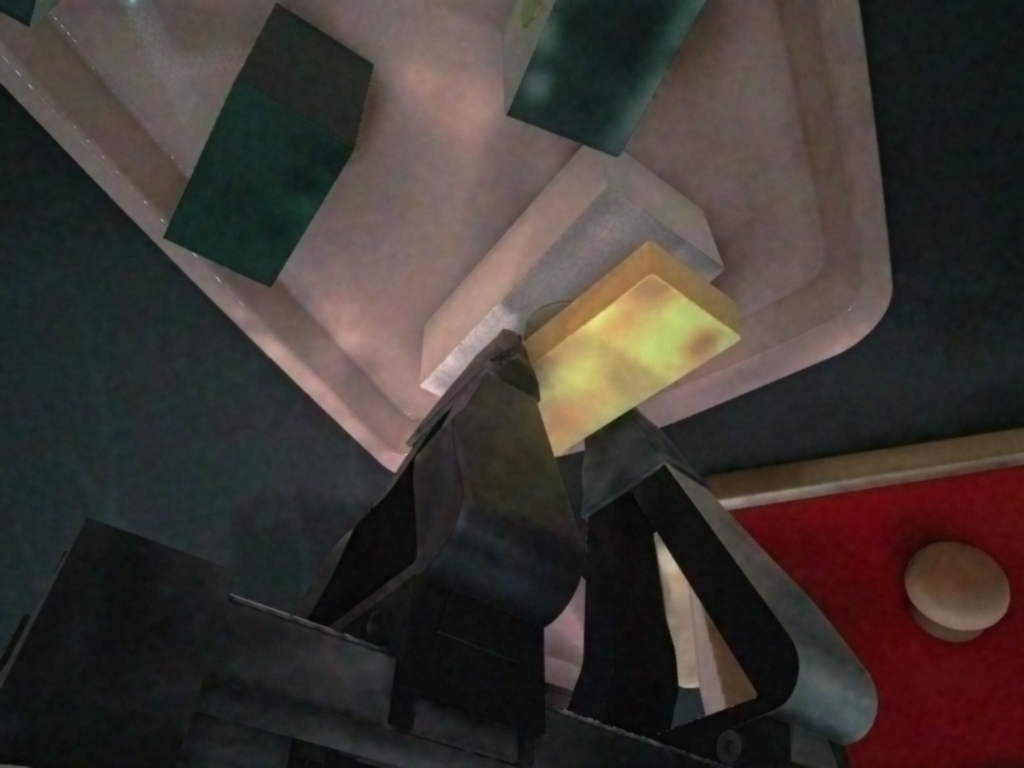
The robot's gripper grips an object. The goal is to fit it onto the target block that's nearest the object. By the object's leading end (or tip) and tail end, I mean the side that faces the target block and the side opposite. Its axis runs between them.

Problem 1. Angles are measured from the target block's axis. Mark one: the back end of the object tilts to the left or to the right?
left
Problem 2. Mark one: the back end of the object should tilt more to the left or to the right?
right
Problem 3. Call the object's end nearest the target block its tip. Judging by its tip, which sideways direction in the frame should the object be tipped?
Left
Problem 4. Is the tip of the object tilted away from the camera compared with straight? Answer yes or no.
no
